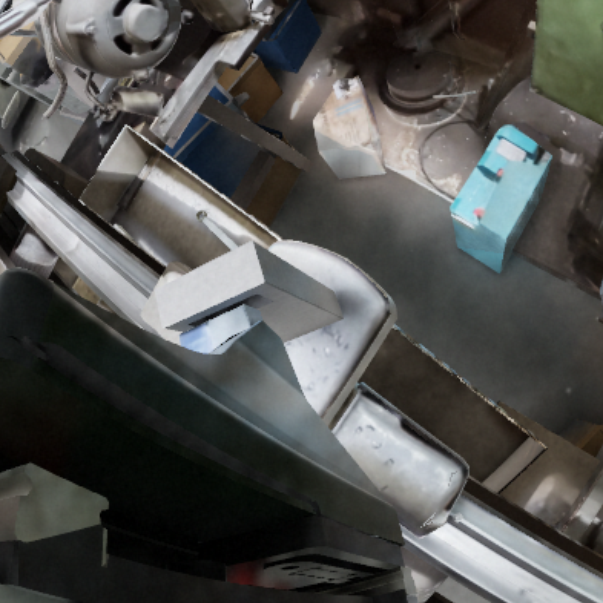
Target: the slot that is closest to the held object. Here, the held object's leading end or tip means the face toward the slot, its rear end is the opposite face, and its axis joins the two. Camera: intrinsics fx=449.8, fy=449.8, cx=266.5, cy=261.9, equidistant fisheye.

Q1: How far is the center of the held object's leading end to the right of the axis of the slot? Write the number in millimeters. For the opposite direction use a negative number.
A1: -5.1
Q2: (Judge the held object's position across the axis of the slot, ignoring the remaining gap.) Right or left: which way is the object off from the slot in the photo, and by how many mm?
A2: Left, 5.1 mm
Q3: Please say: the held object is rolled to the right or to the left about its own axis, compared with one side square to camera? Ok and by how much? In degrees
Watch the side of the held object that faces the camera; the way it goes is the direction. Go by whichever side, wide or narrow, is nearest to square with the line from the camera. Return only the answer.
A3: left, 26.8°
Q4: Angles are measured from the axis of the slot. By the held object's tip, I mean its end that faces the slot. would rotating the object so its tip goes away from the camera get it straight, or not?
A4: no
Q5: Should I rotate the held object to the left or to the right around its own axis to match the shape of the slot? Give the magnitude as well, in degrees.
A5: left, 1.6°
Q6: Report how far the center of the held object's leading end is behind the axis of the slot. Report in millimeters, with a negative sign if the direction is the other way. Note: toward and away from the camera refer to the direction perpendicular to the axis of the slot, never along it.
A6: -1.3
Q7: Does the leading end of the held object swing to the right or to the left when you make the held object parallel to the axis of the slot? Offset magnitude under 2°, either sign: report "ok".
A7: ok
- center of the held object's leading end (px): (219, 322)
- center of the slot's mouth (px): (230, 313)
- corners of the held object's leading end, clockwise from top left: (176, 333), (243, 303), (261, 311), (197, 339)
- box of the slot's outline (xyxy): [186, 293, 275, 329]
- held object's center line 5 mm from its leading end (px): (222, 335)
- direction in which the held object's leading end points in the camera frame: [-0.28, -0.86, 0.41]
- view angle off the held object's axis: 71.1°
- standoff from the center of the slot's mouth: 2.8 mm
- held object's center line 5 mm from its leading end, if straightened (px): (222, 335)
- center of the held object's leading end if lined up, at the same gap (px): (232, 320)
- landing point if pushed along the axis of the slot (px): (217, 315)
